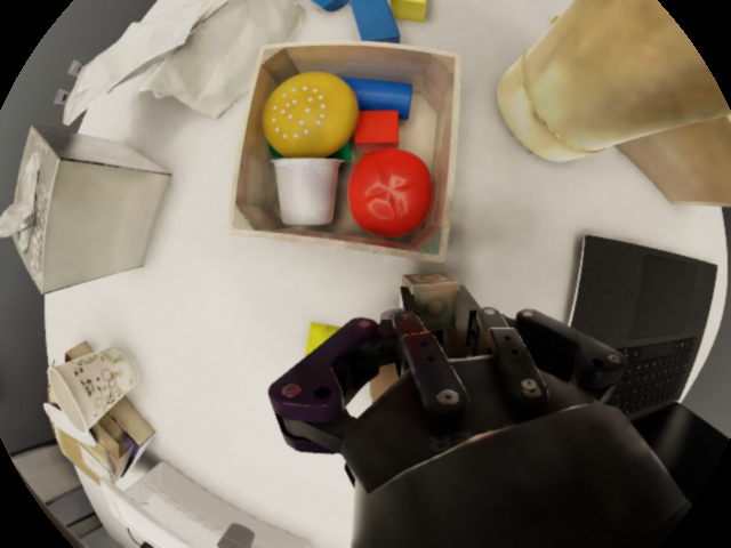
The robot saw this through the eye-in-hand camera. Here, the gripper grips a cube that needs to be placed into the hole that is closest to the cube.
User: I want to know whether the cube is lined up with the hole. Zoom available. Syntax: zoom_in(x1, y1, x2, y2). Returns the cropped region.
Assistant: zoom_in(380, 250, 500, 370)
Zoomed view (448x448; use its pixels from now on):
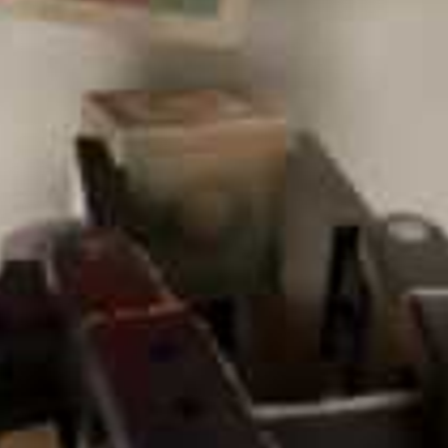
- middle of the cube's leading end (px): (179, 269)
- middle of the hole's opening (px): (162, 322)
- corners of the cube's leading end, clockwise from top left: (81, 248), (232, 235), (289, 292), (116, 311)
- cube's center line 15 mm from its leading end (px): (181, 186)
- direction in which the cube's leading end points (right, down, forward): [0.04, 0.98, 0.19]
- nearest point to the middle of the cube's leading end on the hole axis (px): (163, 286)
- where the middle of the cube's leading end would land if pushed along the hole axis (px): (178, 304)
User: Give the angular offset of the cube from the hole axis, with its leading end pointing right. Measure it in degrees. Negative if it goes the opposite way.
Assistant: 0
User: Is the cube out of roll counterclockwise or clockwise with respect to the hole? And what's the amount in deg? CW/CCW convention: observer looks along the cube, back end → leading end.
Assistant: 9° counterclockwise
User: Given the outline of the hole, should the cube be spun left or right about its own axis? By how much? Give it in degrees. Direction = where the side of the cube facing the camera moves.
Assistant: 9° left
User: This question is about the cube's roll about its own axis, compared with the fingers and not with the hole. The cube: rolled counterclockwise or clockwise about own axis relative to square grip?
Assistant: counterclockwise
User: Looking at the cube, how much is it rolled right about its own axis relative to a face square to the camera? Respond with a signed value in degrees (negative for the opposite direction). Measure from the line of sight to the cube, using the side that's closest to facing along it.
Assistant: 17
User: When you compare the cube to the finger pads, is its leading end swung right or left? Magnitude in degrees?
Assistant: 0°
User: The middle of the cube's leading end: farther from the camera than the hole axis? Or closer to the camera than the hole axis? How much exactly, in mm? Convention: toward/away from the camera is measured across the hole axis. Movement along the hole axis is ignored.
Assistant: 8 mm farther
